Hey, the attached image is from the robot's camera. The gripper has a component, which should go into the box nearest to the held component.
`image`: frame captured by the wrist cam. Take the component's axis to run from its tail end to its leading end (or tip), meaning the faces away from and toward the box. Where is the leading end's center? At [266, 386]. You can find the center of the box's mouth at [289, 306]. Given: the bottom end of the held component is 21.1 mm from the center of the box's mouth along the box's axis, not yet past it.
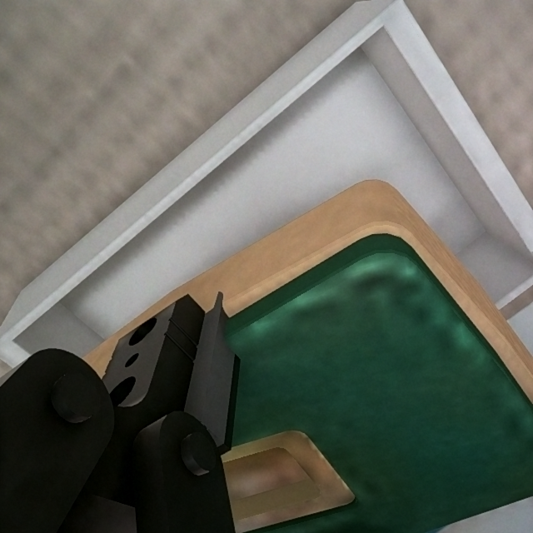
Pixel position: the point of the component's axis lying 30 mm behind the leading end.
[254, 488]

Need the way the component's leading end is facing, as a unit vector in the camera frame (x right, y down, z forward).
[0.08, -0.51, 0.86]

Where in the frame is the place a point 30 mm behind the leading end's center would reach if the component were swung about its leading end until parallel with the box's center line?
[287, 475]

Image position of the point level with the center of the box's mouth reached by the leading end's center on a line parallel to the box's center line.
[255, 342]

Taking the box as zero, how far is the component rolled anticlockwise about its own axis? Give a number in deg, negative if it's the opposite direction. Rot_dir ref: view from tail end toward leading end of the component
0

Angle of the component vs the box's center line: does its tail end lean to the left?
yes

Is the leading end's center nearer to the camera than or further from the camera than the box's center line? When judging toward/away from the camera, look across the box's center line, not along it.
further

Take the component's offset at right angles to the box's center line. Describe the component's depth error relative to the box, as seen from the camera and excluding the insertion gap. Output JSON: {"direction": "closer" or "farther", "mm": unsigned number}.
{"direction": "farther", "mm": 8.0}

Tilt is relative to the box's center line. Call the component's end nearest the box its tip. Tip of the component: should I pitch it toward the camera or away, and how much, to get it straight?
Away, 3°

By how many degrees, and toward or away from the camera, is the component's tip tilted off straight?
3 degrees, toward the camera.

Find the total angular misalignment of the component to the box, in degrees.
14°
